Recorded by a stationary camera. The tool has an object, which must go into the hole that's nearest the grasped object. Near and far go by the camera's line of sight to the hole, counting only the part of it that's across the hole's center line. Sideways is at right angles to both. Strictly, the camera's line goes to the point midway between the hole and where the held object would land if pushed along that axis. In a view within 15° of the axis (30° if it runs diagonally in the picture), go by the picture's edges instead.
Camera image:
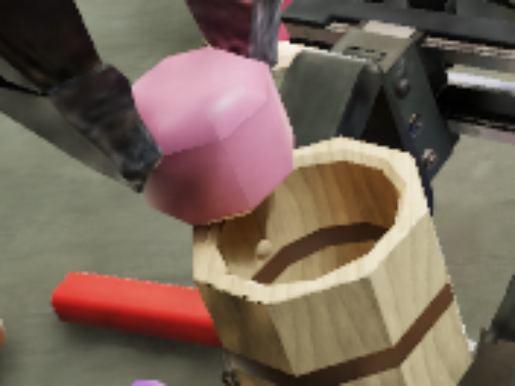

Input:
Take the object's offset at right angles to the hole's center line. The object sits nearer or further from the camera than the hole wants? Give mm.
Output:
Further, 14.8 mm.
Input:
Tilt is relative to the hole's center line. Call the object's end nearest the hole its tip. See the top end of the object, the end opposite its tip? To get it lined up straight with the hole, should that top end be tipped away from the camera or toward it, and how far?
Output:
Away from the camera, 4 degrees.
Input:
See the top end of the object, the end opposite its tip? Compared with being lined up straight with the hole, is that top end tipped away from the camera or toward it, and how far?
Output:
Toward the camera, 4 degrees.
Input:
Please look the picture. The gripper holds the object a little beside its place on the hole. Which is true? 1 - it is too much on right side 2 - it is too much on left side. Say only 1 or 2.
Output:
2
